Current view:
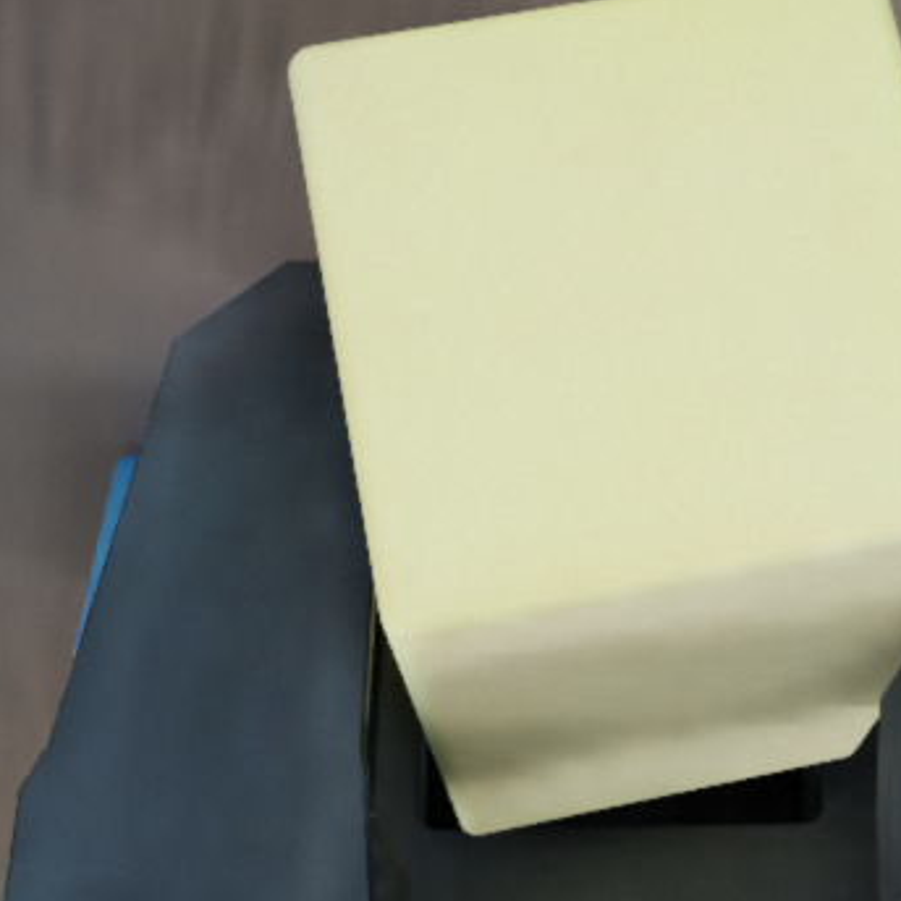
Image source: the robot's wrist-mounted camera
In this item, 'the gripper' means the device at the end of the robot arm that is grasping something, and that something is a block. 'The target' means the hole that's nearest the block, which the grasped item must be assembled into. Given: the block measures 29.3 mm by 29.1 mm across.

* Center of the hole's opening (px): (618, 632)
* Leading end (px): (623, 603)
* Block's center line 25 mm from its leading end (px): (630, 504)
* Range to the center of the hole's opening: 15.5 cm

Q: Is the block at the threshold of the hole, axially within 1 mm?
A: No
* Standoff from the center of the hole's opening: 5.3 mm
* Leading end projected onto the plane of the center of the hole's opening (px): (620, 628)
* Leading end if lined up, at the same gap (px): (621, 608)
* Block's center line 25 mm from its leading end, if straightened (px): (639, 465)

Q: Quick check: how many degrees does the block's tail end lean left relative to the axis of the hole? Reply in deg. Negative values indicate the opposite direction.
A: 1

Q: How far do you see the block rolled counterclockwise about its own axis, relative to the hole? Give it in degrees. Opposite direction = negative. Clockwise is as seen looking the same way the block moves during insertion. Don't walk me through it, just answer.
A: 11

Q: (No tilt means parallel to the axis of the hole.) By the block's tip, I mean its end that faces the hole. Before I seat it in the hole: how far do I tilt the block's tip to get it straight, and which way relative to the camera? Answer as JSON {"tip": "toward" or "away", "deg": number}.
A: {"tip": "toward", "deg": 6}

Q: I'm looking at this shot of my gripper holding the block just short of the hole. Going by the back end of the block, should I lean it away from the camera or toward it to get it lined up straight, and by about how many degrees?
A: Away from the camera, 6°
